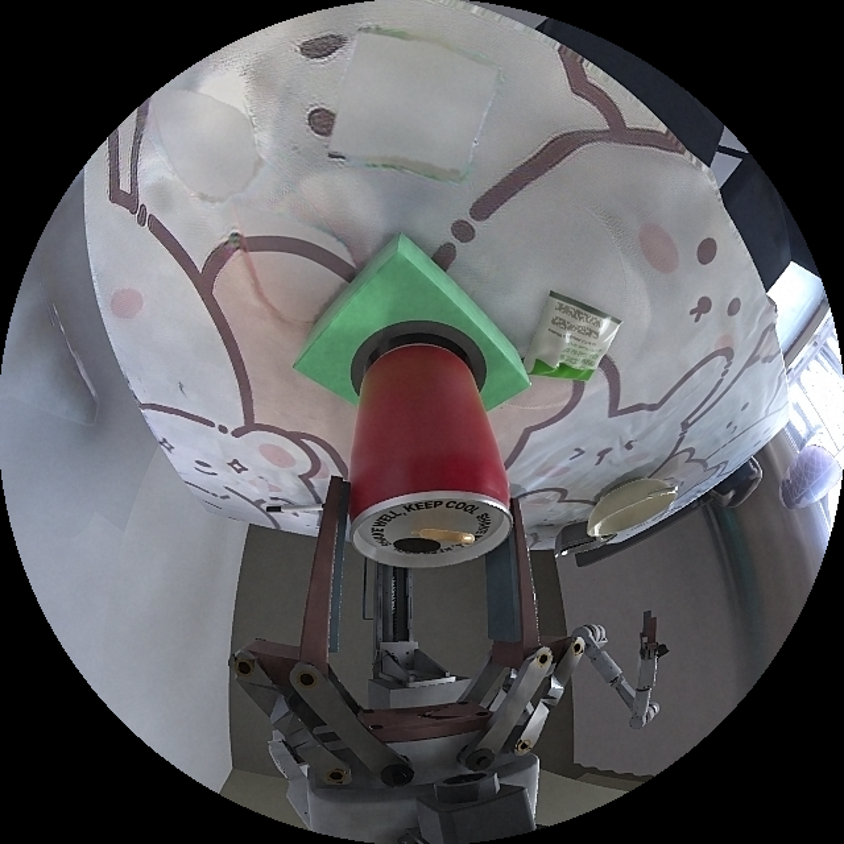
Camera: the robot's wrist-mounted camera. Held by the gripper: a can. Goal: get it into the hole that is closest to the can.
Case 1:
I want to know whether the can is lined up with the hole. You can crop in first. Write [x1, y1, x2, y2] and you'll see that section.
[180, 220, 630, 670]
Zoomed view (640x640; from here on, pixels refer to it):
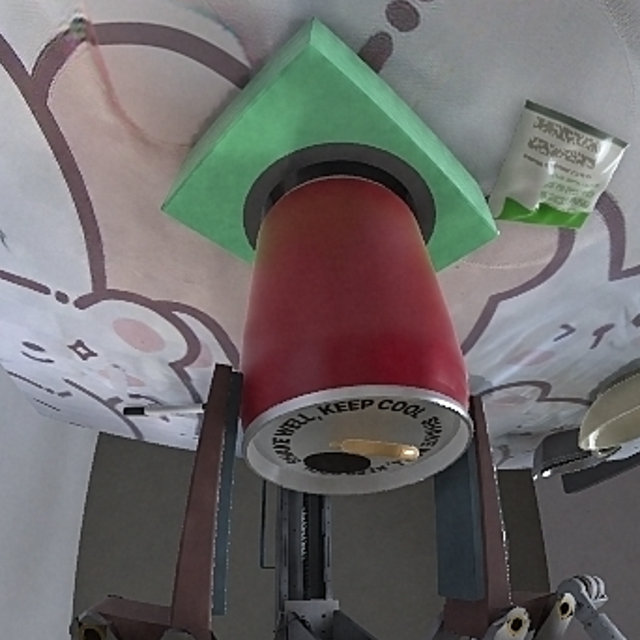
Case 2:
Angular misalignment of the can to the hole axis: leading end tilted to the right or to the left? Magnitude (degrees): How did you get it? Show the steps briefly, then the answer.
Leading end at (338, 245)
50 mm back along its center line: (348, 341)
If it were straight, that would be at (341, 354)
The difference has a component of 6.9 px to the right
At about 3.16 px/mm, that's 6.9 / 3.16 = 2.2 mm
Its back end leans asin(2.2 / 50) = 3° that way, so its leading end points to the left
=> 3° left
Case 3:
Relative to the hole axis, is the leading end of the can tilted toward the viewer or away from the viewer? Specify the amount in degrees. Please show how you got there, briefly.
Leading end at (338, 245)
50 mm back along its center line: (348, 341)
If it were straight, that would be at (341, 354)
The difference has a component of 11.4 px toward the viewer
At about 1.63 px/mm, that's 11.4 / 1.63 = 7.0 mm
Its back end leans asin(7.0 / 50) = 8° that way, so its leading end points away from the viewer
=> 8° away
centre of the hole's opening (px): (339, 226)
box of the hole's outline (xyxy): [261, 160, 417, 277]
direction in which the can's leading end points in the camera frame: [-0.07, -0.67, 0.74]
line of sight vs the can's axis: 37°
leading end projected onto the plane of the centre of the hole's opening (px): (338, 225)
